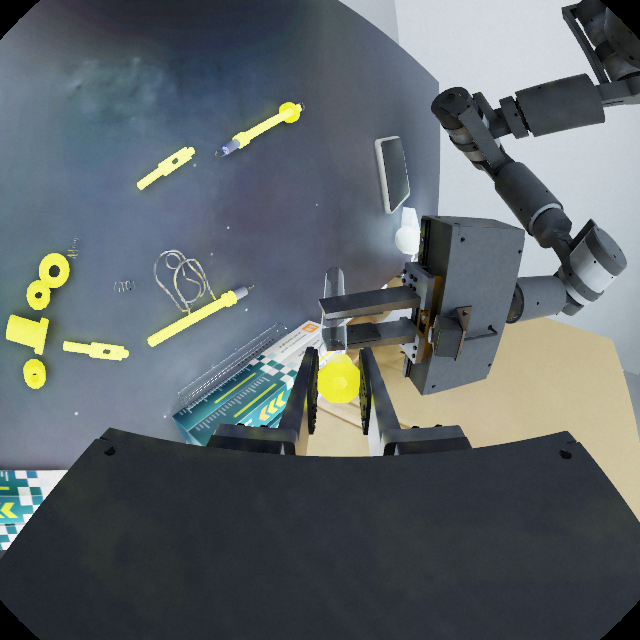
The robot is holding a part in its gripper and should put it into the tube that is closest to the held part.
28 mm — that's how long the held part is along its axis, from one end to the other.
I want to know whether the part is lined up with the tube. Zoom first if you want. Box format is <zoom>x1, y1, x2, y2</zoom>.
<zoom>300, 300, 410, 410</zoom>
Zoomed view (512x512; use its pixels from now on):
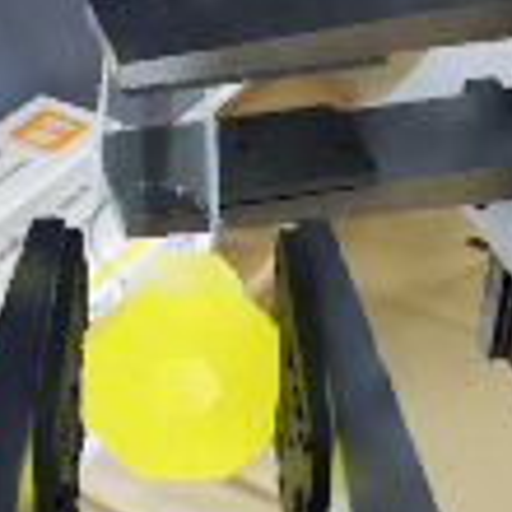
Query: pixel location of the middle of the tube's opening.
[153, 238]
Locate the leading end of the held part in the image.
[182, 302]
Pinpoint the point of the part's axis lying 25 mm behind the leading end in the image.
[183, 377]
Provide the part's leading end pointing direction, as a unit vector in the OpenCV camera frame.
[0.06, -0.20, 0.98]
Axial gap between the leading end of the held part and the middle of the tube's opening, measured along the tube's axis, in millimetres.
14.7 mm
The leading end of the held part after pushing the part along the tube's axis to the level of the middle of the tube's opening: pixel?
[182, 238]
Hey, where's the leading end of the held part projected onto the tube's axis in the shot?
[151, 302]
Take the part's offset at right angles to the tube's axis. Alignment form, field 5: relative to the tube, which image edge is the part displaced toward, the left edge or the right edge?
Right edge
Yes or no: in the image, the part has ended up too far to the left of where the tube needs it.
No
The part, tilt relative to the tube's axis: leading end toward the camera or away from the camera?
away
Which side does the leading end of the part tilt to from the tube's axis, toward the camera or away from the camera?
away
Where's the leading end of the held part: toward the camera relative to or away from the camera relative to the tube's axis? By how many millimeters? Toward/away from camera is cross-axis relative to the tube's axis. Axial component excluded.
toward, 0.1 mm
